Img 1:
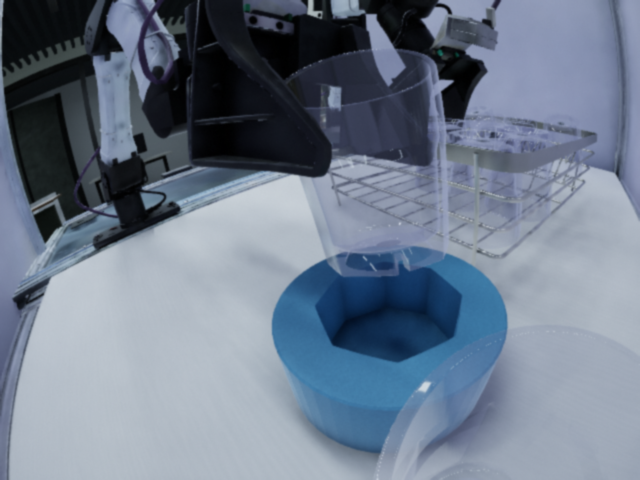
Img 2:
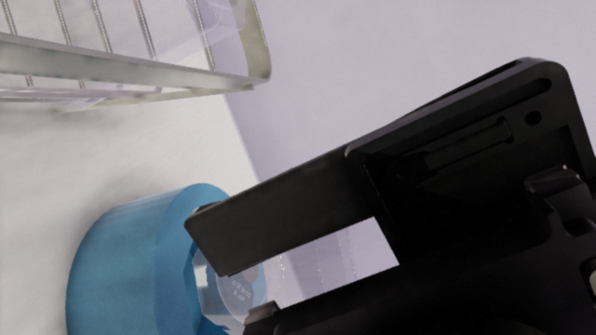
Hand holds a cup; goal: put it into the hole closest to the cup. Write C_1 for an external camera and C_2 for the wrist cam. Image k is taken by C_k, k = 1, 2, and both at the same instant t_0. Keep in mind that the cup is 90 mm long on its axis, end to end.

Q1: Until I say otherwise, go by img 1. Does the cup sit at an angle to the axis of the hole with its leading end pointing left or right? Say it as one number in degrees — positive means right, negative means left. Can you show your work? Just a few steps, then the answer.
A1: Leading end at [388, 254]
50 mm back along its center line: [372, 158]
If it were straight, that would be at [384, 159]
The difference has a component of 12.1 px left
At about 2.08 px/mm, that's 12.1 / 2.08 = 5.8 mm
Its back end leans asin(5.8 / 50) = 7° that way, so its leading end points right
Final answer: 7
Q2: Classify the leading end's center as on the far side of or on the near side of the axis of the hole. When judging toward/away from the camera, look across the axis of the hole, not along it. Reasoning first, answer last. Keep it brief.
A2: Img 1: leading end at [388, 254], hole at [389, 302]
Img 2: leading end at [239, 272], hole at [223, 285]
Let g be the gap along the axis, d the offset away from img 1's camera, and s the offset to the right in img 1
s ≈ -0.4 mm
In img 1 it looks 25.1 mm out along the axis: 0.76 g + 0.65 d = 25.1
In img 2 it looks 9.1 mm out along the axis: 0.87 g - 0.47 d + 0.17 s = 9.1
Solving: g = 19.2 mm, d = 16.1 mm
Final answer: far side
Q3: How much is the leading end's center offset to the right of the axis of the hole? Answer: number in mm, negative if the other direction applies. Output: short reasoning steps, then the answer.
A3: Leading end at [388, 254], hole at [389, 302]
Gap along the axis ≈ 19.2 mm
Pushed straight in, it lands at [389, 283]
Its miss has a component of 0.7 px left
Scale that way ≈ 1.84 px/mm
Offset = 0.7 / 1.84 = 0.4 mm
Final answer: -0.4
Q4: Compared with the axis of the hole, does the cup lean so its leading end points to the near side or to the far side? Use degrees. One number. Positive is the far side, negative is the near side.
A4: -14
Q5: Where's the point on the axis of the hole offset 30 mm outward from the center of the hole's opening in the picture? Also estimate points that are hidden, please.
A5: [389, 251]
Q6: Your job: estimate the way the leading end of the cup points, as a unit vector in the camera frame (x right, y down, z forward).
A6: [0.20, 0.96, 0.20]
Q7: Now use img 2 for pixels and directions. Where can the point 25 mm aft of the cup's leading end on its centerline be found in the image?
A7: [275, 266]
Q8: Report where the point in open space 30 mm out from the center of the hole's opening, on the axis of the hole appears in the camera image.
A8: [270, 276]
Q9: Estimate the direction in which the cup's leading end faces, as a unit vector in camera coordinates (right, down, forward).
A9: [-0.81, 0.26, 0.52]
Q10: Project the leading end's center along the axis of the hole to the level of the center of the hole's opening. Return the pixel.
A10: [208, 278]
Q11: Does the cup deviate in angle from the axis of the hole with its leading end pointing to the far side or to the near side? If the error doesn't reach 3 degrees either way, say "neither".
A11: far side
